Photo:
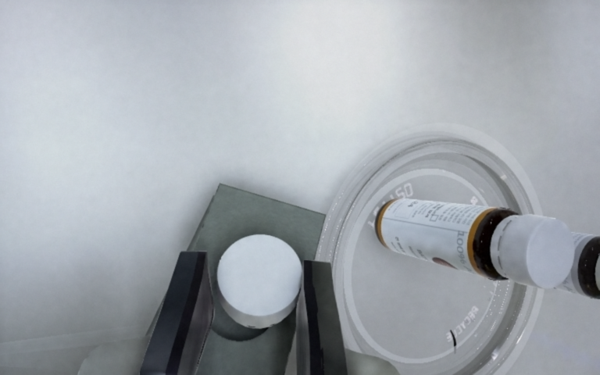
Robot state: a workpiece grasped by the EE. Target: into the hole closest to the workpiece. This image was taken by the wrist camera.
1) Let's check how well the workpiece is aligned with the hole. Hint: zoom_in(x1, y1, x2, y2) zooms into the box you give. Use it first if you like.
zoom_in(160, 160, 370, 370)
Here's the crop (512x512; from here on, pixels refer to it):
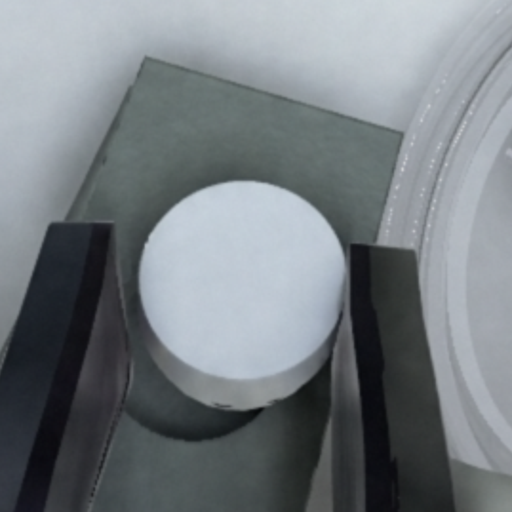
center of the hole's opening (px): (196, 342)
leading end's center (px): (240, 316)
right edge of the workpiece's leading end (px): (332, 318)
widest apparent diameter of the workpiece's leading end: 186 px
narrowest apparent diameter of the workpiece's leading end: 180 px
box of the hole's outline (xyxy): [101, 250, 290, 440]
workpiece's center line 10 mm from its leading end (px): (243, 286)
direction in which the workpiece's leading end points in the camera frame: [-0.11, 0.51, 0.85]
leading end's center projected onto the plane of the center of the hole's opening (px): (235, 342)
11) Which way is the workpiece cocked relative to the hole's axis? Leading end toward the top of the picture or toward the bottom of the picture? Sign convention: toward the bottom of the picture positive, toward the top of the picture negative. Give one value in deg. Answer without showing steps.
6
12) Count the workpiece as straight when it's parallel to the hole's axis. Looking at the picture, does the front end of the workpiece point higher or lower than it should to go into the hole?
lower
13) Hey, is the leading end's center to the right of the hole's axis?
yes
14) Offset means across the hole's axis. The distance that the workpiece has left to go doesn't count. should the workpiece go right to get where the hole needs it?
no
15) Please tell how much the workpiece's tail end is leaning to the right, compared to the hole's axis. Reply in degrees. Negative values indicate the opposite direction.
-1
